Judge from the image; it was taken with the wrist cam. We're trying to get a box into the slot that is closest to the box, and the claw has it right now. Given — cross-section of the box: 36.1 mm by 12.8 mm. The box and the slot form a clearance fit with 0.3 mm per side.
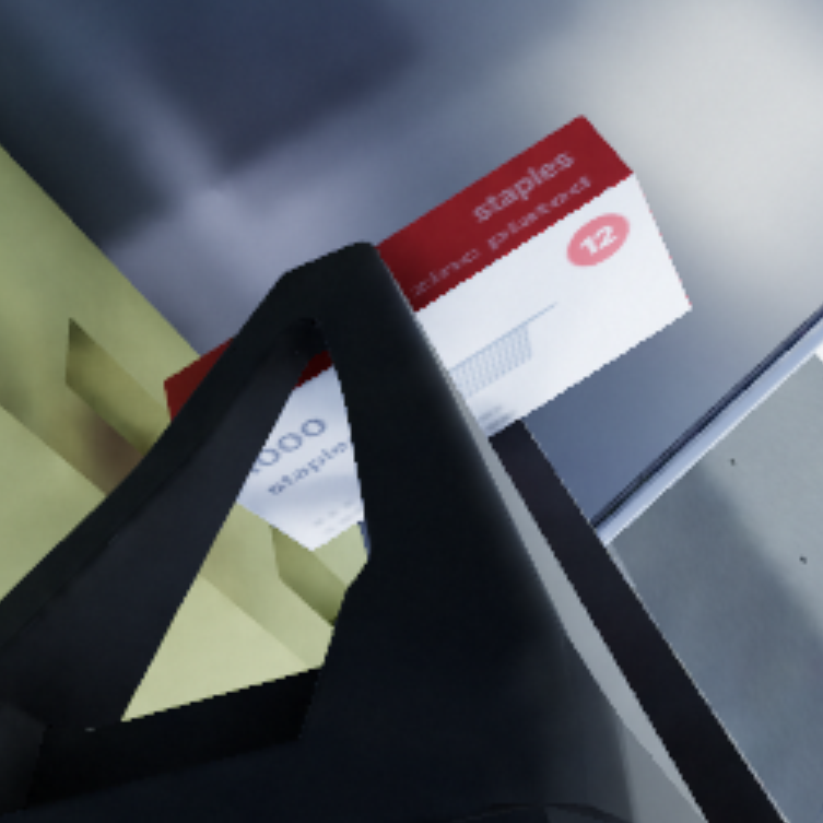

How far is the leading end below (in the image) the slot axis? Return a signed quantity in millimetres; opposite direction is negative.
13.4
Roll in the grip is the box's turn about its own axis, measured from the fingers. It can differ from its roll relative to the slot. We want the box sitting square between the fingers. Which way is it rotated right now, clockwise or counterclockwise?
Right now it's rotated counterclockwise, by 15°.
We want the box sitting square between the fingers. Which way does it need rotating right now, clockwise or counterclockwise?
It needs rotating clockwise, by 15°.
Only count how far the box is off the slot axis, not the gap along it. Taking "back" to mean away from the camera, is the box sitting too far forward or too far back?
too far forward
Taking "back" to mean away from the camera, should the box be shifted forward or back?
back
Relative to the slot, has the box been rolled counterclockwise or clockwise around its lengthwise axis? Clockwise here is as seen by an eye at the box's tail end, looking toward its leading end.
counterclockwise
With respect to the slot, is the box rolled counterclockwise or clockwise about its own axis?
counterclockwise
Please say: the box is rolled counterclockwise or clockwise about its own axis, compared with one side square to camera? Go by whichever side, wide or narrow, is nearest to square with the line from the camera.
clockwise
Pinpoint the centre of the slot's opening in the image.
(142, 419)
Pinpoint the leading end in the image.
(240, 470)
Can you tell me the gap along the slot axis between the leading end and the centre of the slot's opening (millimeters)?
12.0 mm
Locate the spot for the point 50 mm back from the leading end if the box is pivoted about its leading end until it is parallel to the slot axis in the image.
(540, 288)
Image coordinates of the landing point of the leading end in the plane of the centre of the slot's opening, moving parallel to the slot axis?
(168, 514)
